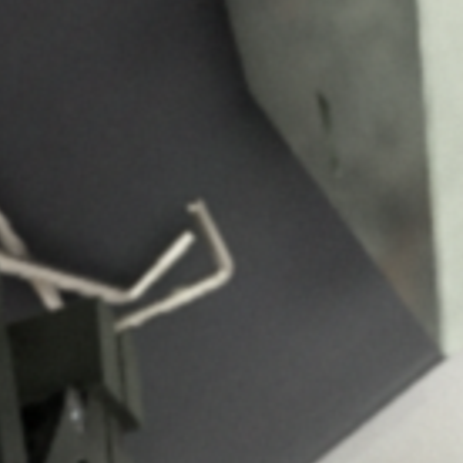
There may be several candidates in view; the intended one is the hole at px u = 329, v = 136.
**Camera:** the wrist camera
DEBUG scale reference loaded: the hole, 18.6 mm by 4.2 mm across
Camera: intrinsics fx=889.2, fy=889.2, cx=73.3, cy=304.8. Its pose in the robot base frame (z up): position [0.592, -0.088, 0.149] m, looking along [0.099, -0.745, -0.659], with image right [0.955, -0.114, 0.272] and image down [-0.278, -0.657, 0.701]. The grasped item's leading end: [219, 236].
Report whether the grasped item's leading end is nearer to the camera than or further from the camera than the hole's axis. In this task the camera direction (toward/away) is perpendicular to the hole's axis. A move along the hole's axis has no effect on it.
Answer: nearer
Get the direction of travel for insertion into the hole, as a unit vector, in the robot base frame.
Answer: [0.97, 0.25, 0.00]
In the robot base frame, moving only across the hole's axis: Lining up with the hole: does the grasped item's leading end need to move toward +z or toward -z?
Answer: -z
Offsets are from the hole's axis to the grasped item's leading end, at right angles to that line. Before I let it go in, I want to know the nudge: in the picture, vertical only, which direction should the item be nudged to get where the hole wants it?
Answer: Up
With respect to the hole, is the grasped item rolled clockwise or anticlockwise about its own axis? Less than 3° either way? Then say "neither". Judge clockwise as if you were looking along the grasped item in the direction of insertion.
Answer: anticlockwise
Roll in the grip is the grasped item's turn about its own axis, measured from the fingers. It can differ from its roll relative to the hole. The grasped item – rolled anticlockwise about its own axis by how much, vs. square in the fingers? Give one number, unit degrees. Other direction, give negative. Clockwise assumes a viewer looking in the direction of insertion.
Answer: 8.2
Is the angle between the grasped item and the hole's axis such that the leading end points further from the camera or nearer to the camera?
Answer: nearer
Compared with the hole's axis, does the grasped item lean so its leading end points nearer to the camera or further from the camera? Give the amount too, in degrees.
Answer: nearer, 5.3°
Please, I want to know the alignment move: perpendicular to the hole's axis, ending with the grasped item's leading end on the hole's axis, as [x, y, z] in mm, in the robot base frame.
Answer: [1.2, -4.7, -13.4]
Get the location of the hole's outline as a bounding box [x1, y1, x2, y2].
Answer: [315, 87, 342, 181]
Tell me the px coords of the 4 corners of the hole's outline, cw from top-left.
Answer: [315, 87], [328, 102], [342, 181], [331, 167]
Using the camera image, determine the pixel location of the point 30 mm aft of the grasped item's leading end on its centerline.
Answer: [47, 319]
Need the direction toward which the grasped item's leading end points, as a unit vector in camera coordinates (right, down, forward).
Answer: [0.88, -0.43, -0.18]
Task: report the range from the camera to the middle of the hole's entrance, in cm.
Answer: 15.5 cm
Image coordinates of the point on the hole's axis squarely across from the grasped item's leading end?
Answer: [195, 202]
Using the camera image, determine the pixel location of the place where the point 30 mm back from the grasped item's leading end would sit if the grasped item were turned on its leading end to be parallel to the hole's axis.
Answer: [44, 320]
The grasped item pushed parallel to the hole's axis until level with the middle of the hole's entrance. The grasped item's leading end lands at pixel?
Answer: [366, 164]
